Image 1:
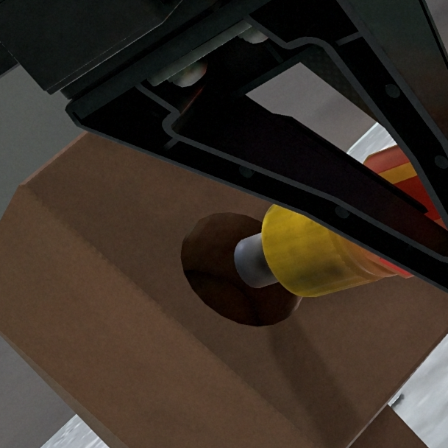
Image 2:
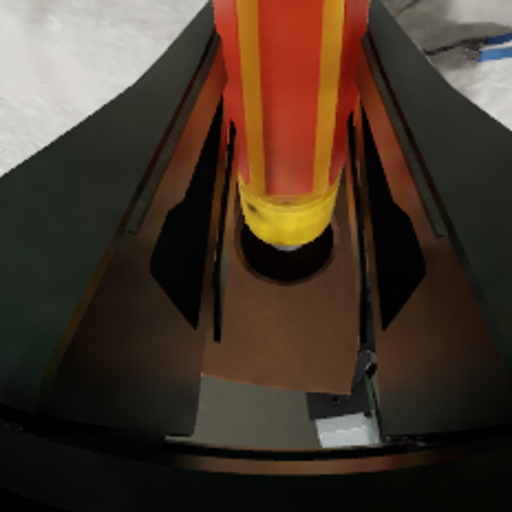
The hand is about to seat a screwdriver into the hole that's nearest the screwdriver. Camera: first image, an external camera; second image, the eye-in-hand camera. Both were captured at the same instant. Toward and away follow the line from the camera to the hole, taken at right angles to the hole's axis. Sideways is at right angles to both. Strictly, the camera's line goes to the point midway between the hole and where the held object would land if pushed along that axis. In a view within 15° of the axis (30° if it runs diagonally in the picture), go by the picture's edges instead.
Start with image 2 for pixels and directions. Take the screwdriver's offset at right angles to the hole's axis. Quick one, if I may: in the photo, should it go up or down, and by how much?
Down, 0.6 mm

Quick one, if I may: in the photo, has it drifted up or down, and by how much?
Up, 0.6 mm

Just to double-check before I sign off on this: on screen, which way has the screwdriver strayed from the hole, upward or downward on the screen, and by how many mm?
Upward, 0.6 mm

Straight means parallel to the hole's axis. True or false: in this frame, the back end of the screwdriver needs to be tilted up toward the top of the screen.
False

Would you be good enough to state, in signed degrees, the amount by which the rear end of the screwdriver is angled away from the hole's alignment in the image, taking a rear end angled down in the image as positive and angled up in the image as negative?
-25°
